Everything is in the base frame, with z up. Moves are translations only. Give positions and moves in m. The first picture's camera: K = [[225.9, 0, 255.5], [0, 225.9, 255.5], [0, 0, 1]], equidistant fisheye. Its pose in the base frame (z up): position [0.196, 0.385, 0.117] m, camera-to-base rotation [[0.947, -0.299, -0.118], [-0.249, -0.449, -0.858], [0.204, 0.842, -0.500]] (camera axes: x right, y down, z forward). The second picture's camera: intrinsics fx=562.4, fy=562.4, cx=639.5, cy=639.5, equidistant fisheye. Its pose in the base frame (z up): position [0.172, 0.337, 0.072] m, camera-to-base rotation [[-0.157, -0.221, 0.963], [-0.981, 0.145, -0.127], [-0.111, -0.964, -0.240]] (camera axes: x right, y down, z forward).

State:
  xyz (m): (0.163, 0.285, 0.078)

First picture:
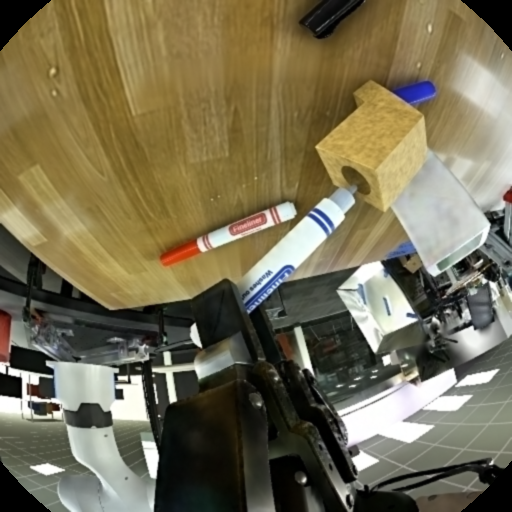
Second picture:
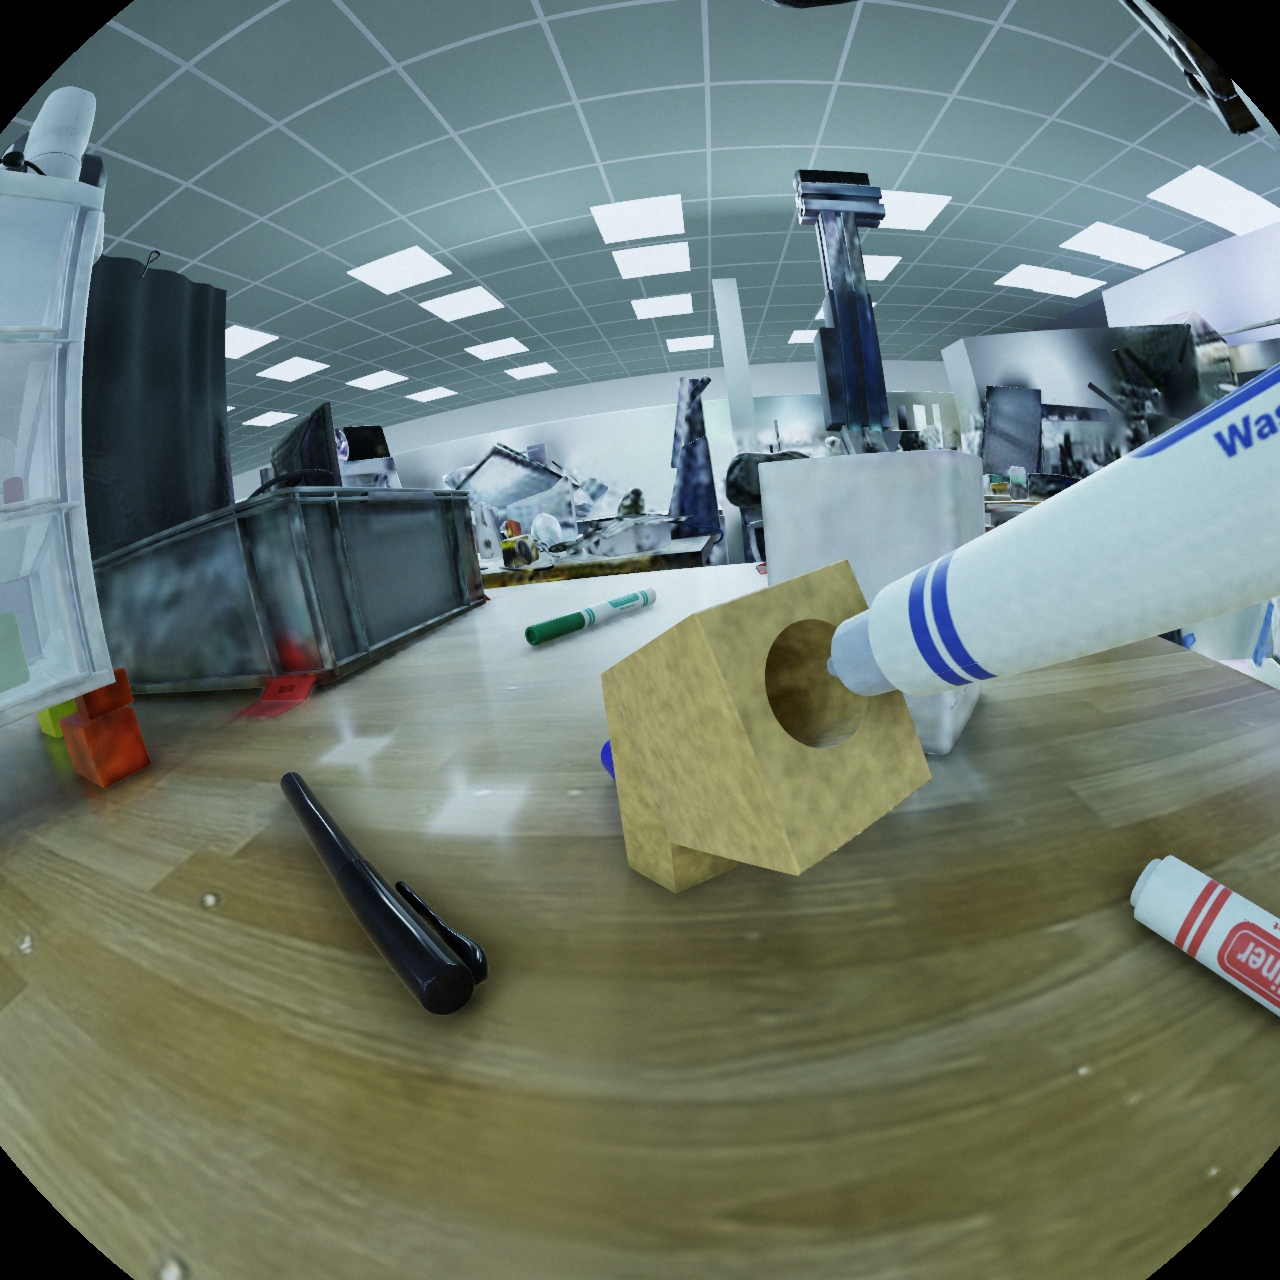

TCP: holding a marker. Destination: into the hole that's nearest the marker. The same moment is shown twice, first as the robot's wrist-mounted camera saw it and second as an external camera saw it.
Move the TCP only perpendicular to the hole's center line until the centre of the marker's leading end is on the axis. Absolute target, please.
(0.162, 0.286, 0.076)
